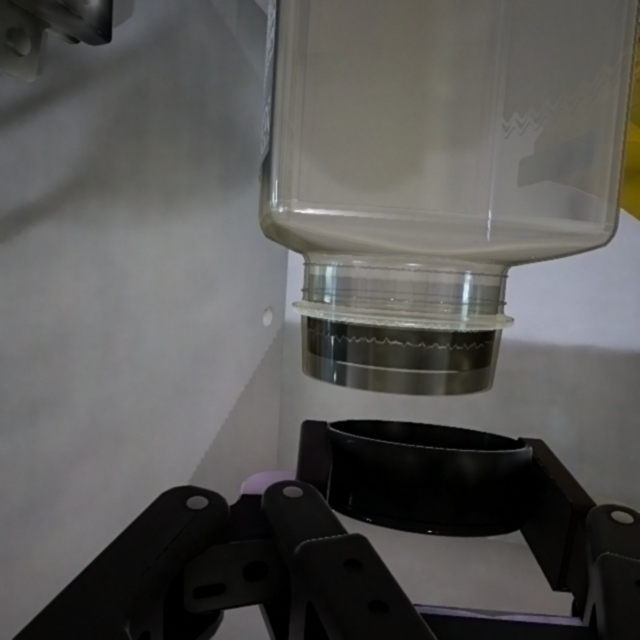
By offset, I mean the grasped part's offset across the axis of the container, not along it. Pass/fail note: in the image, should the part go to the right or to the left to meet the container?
To the left
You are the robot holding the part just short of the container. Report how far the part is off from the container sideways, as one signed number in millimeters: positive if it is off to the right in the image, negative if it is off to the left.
+8.7 mm
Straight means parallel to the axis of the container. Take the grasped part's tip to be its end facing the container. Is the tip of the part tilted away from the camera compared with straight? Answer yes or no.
yes
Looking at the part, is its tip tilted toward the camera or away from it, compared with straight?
away
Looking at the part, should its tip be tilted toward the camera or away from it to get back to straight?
toward
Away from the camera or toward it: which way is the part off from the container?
away
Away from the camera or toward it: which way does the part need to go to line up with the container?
toward
